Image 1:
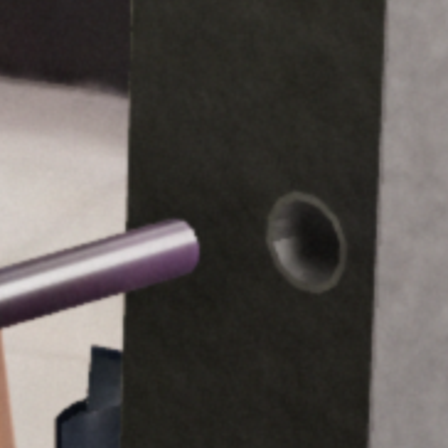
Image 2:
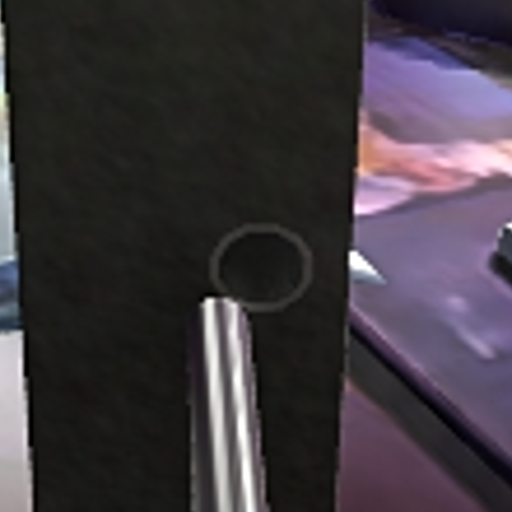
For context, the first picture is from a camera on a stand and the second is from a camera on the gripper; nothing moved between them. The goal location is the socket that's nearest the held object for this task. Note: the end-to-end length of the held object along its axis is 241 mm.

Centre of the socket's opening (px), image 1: [306, 242]
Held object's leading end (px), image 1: [178, 246]
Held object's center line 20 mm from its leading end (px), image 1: [78, 278]
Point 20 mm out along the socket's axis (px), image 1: [208, 272]
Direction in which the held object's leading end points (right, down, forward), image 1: [0.65, -0.20, 0.73]
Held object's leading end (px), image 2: [217, 323]
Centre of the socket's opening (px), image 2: [261, 268]
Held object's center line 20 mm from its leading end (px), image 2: [227, 408]
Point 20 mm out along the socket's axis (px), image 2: [273, 339]
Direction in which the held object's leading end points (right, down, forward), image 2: [-0.05, -0.52, 0.85]
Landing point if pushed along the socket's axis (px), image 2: [210, 258]
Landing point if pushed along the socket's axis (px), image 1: [267, 220]

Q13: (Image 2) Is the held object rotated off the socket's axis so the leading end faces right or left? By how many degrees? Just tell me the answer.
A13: 1° left

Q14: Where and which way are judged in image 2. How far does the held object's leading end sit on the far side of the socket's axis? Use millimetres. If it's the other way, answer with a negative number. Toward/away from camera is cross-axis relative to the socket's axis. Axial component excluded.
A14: -3

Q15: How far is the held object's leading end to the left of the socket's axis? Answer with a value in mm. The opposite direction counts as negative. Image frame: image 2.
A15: 7

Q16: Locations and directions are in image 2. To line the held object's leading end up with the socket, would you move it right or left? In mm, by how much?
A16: 7 mm right

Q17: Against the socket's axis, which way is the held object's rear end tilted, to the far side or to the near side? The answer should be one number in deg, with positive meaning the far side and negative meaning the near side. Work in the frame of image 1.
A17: 0
